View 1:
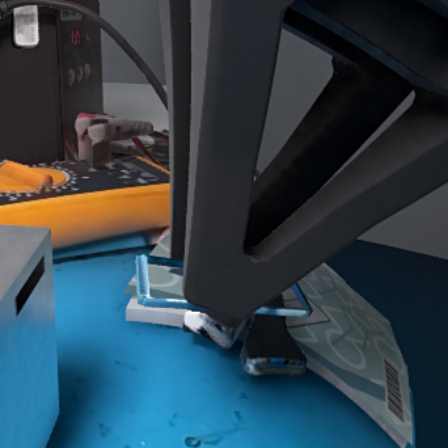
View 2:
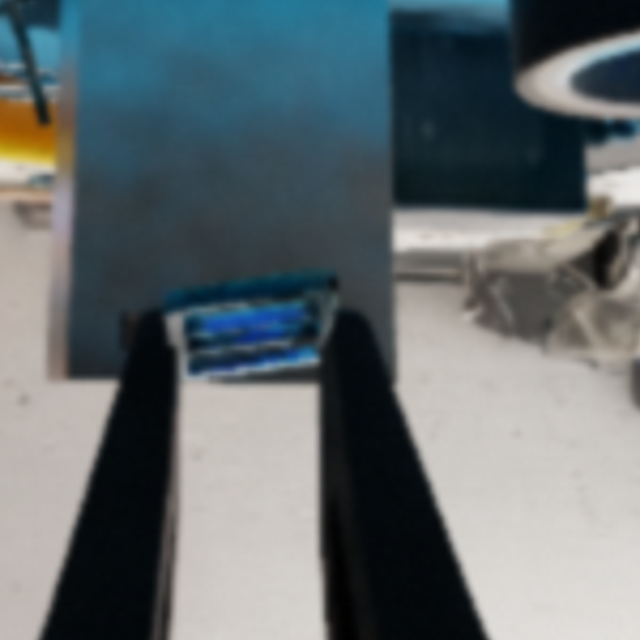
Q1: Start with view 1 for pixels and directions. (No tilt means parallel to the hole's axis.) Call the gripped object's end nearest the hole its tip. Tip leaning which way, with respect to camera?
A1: Toward the camera.

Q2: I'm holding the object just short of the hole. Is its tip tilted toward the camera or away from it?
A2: Toward the camera.

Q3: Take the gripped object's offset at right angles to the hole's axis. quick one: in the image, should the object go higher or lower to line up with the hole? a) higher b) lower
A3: b

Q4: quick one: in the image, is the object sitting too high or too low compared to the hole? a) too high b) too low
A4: a

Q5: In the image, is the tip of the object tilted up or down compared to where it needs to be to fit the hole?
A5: up

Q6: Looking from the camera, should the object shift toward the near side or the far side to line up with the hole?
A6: Far side

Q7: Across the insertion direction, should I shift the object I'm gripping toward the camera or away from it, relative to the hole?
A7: I should shift it away from the camera.

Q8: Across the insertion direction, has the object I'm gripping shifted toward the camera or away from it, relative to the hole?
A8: It has shifted toward the camera.
